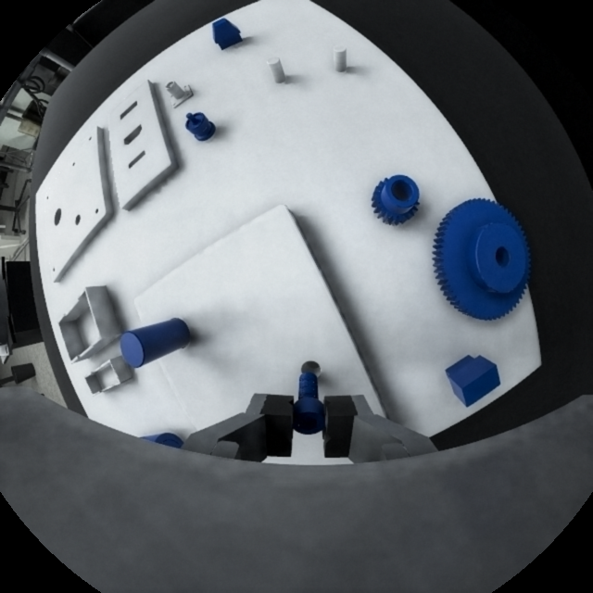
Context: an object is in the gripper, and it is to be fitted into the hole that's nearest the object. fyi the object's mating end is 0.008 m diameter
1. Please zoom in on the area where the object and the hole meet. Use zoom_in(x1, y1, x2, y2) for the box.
zoom_in(260, 320, 360, 420)
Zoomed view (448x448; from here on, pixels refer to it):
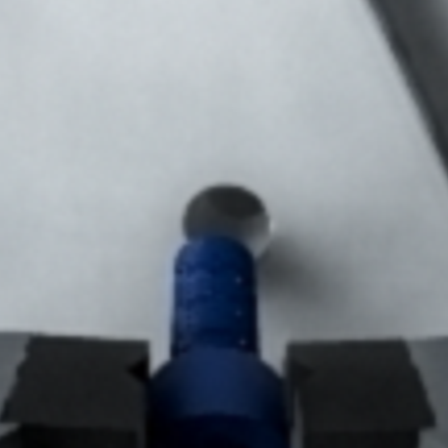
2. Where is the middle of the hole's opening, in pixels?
[227, 226]
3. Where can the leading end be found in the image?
[214, 264]
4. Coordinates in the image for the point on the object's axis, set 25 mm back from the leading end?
[215, 438]
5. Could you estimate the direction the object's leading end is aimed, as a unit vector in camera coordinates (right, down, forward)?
[0.04, -0.29, 0.96]
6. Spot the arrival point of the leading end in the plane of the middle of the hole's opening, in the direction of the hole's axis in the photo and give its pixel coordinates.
[219, 247]
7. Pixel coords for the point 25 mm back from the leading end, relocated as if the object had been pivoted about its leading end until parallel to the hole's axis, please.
[177, 385]
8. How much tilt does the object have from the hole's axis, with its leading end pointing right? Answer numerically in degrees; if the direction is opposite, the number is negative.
-10
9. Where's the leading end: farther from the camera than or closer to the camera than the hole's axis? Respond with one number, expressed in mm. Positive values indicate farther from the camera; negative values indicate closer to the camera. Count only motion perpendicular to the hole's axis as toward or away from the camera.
2.5
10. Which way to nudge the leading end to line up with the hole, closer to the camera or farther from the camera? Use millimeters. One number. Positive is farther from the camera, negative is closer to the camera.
-2.5
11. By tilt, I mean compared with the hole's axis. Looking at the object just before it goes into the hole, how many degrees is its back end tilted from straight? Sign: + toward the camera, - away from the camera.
-10°
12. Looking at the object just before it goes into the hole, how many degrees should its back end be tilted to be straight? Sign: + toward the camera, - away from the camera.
+10°
